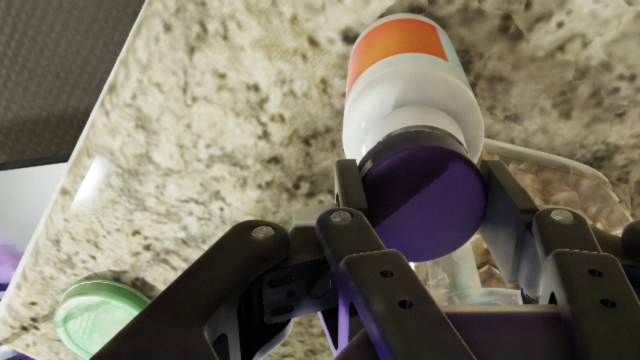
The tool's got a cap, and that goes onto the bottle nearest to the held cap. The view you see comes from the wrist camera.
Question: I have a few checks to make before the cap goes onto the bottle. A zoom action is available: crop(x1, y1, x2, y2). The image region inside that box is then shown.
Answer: crop(320, 40, 530, 250)
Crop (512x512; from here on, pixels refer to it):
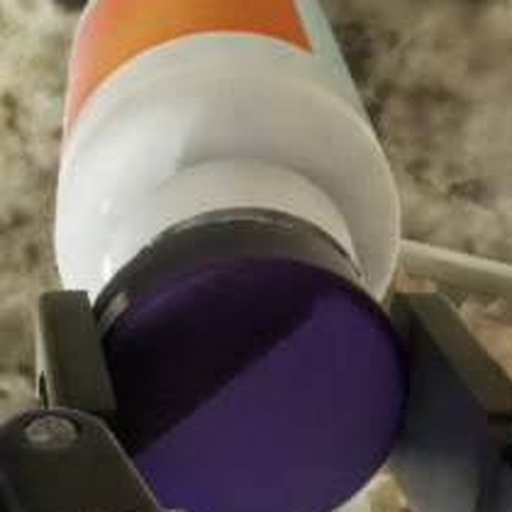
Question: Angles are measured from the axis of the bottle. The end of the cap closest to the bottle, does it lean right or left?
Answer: It leans left.
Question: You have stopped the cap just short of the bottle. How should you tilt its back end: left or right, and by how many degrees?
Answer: Left, 8°
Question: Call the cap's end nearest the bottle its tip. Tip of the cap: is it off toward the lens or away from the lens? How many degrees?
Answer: Away from the lens, 3°
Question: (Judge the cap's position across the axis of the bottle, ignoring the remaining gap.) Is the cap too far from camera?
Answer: Yes
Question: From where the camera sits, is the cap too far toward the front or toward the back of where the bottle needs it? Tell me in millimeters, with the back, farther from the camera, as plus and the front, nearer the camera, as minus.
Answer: +2.8 mm
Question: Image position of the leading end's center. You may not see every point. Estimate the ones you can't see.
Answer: (225, 358)
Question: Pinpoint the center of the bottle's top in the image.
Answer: (237, 322)
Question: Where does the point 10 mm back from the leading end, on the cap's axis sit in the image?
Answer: (242, 396)
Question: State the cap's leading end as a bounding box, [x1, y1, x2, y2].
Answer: [74, 217, 375, 485]
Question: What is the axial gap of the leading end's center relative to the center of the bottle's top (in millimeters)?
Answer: 4.0 mm
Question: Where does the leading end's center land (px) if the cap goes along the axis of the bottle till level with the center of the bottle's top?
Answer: (223, 342)
